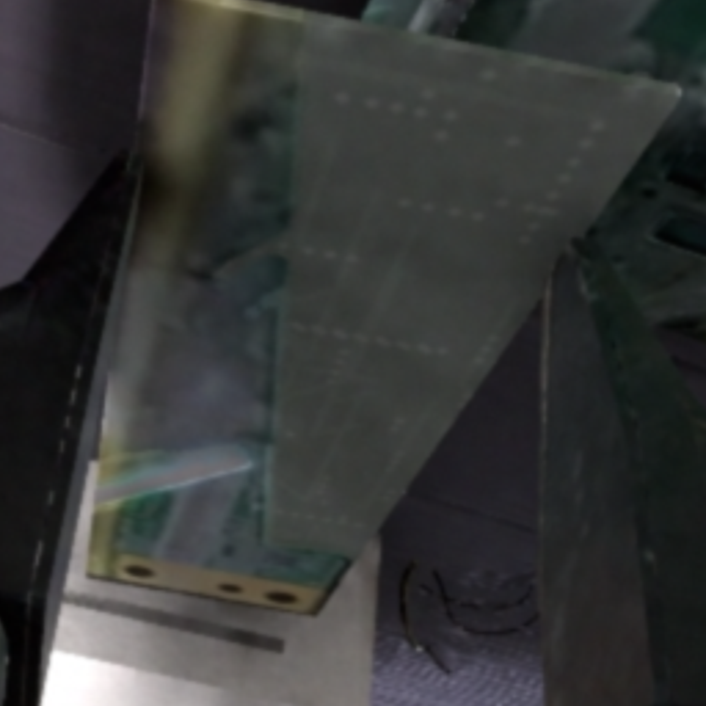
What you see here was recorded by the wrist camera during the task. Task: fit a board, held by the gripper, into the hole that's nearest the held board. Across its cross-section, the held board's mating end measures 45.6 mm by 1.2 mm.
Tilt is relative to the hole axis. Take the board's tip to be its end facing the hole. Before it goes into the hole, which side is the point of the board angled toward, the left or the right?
It's angled toward the right.
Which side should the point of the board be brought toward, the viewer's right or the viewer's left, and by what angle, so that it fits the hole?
The viewer's left, 9°
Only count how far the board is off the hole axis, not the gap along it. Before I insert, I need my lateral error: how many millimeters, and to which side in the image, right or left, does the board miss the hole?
1.9 mm, right
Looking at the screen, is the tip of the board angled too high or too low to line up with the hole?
Too high
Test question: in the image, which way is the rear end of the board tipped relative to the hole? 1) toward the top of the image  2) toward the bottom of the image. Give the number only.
2
